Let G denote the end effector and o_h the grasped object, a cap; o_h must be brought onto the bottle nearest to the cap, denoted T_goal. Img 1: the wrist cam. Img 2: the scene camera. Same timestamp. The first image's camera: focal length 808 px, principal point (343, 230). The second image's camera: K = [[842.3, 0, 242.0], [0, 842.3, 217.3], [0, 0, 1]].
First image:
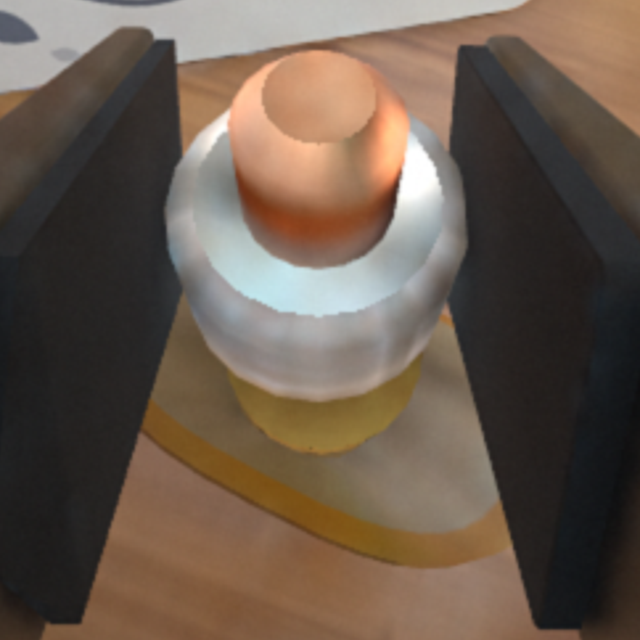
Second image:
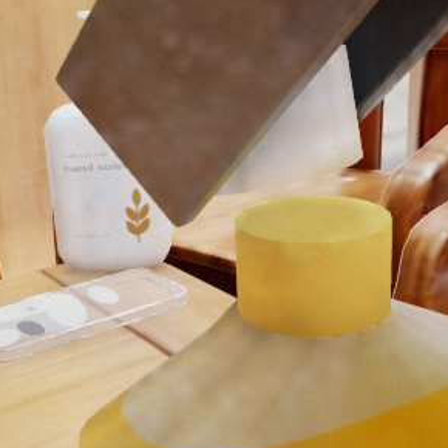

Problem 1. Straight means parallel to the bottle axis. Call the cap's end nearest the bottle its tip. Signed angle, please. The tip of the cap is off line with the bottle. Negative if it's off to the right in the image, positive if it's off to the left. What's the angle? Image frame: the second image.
-9°

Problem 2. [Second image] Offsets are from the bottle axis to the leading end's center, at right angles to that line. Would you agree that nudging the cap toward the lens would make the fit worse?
No

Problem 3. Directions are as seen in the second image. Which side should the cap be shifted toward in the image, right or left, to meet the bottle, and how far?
Right, 7.1 mm

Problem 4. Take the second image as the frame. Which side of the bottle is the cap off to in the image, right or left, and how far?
Left, 7.1 mm

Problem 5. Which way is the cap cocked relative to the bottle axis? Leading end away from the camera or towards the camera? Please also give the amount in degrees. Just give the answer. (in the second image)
Towards, 4°

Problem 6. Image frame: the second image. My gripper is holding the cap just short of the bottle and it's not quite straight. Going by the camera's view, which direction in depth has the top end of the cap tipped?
Away from the camera
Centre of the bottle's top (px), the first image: (324, 347)
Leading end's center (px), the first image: (317, 274)
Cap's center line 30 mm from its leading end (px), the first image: (318, 137)
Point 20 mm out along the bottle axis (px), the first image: (329, 316)
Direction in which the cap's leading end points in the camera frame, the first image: [-0.03, 0.45, 0.89]
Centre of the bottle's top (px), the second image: (312, 217)
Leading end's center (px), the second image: (267, 170)
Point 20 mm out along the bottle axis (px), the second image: (310, 92)
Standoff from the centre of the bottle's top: 7.1 mm
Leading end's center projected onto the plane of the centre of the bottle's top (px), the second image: (268, 212)
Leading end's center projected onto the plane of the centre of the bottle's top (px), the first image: (316, 288)

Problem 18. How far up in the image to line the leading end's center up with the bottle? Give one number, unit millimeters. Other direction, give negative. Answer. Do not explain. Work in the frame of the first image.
-7.6
